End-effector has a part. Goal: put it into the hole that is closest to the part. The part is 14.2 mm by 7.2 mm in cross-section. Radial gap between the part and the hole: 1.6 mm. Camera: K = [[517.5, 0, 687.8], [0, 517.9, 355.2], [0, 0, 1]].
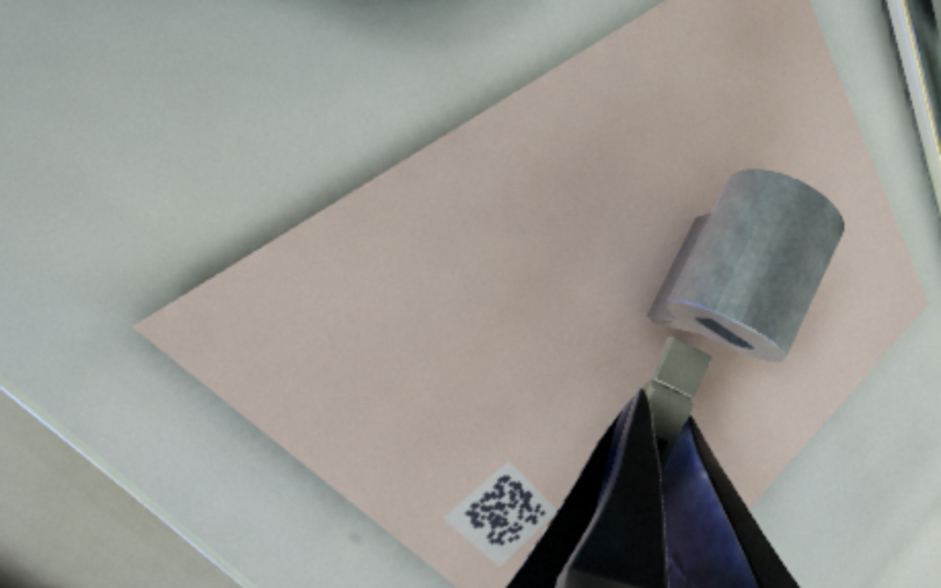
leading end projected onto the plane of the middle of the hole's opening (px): (702, 322)

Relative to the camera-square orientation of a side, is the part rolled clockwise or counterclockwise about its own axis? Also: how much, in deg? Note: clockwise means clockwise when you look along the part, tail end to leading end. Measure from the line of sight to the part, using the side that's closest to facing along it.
clockwise, 19°
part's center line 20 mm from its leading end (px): (657, 417)

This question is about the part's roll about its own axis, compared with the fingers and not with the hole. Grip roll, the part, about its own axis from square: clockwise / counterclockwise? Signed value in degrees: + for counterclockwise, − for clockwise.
7
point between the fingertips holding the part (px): (655, 418)
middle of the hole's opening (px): (724, 333)

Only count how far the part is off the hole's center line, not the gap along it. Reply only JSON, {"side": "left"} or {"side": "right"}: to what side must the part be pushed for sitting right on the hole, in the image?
{"side": "right"}
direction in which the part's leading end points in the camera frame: [0.41, -0.90, 0.14]

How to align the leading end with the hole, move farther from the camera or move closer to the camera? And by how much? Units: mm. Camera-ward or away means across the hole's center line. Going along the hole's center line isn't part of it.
Hard to tell from this view: somewhere between 2.0 mm closer and 10.0 mm farther. A closer look or another angle would help.
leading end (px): (690, 346)
